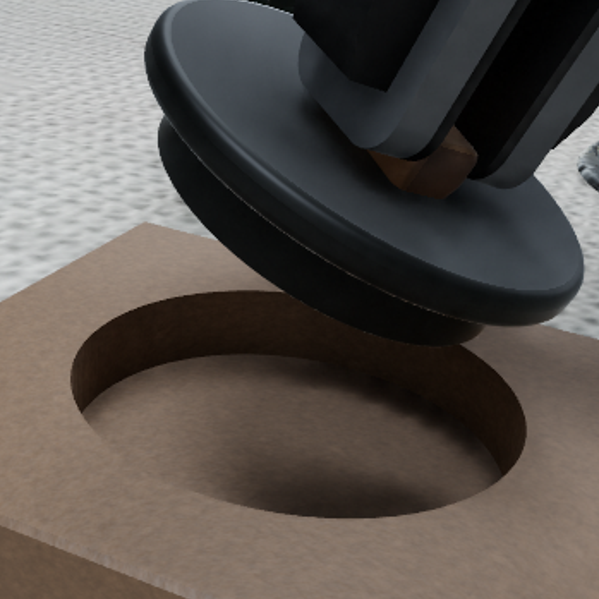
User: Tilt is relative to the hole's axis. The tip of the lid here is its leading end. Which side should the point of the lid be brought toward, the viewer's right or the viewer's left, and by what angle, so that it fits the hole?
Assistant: The viewer's right, 23°
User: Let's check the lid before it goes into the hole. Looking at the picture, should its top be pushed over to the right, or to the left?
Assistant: Left
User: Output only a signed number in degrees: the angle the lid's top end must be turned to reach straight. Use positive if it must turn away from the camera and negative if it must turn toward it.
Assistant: 7
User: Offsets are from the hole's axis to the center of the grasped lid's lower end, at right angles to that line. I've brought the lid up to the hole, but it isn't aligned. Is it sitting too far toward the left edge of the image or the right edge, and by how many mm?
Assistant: The right edge, 0.8 mm
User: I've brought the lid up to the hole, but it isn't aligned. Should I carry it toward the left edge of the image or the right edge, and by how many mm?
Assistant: The left edge, 0.8 mm
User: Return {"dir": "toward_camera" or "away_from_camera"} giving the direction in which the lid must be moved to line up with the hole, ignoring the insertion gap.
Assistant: {"dir": "toward_camera"}
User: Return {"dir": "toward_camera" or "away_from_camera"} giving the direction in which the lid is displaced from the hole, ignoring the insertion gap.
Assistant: {"dir": "away_from_camera"}
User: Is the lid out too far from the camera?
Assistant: Yes
